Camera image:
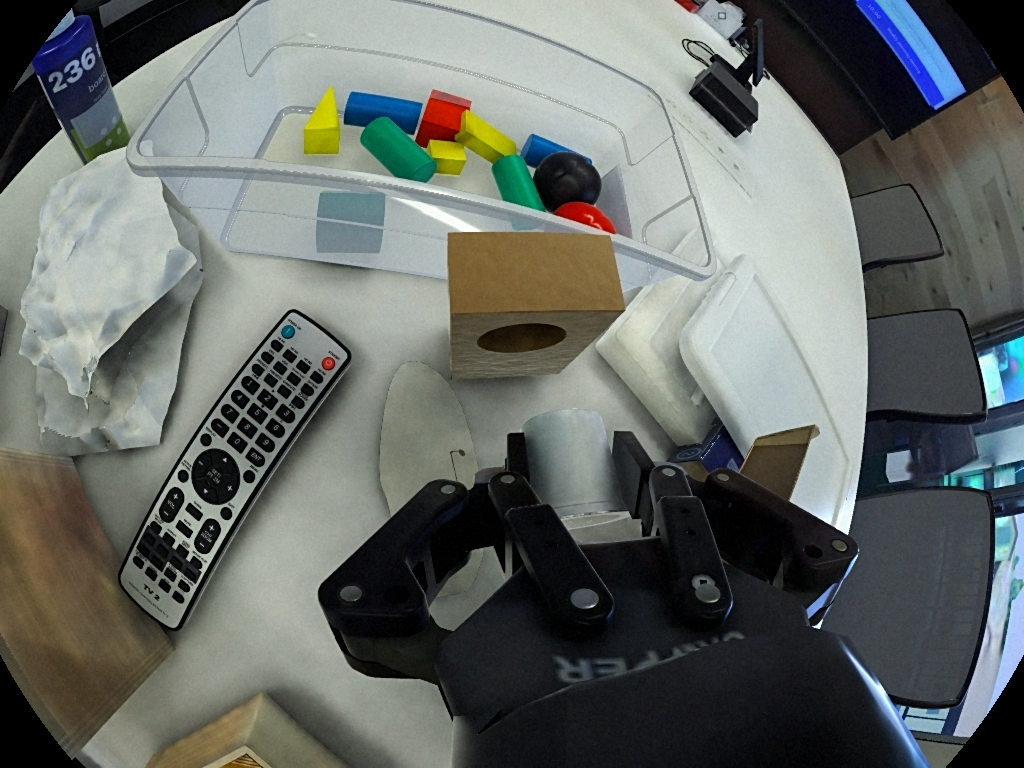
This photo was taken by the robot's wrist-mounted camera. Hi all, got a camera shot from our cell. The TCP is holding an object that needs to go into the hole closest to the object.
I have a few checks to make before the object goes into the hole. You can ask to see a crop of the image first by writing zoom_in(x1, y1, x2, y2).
zoom_in(410, 240, 720, 550)
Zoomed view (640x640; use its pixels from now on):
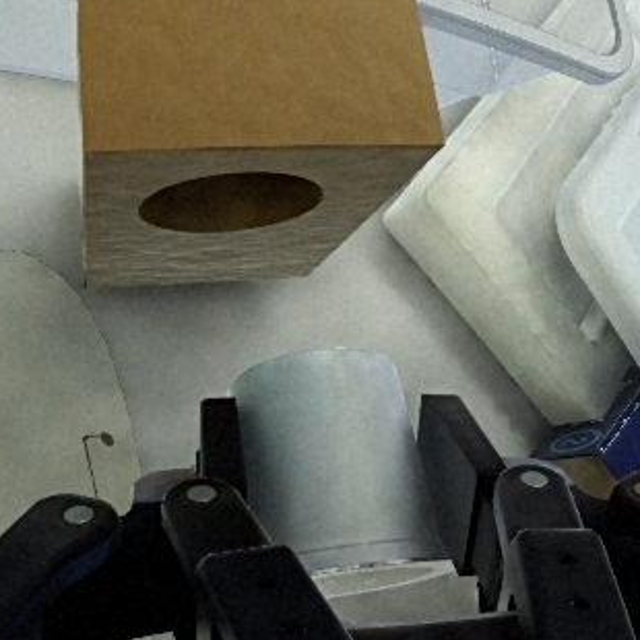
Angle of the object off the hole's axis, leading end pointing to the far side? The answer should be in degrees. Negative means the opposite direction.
+15
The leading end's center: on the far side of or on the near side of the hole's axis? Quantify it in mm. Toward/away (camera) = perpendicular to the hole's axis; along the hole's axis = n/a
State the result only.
Near side, 1.9 mm
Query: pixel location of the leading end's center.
[311, 380]
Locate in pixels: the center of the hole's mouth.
[231, 205]
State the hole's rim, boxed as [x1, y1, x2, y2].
[138, 172, 323, 232]
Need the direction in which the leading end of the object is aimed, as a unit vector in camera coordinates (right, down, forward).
[-0.09, -0.89, 0.45]
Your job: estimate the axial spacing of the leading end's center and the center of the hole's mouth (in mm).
41.9 mm
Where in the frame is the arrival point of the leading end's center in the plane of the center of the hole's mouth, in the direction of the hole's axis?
[290, 196]
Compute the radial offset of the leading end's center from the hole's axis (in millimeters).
13.7 mm
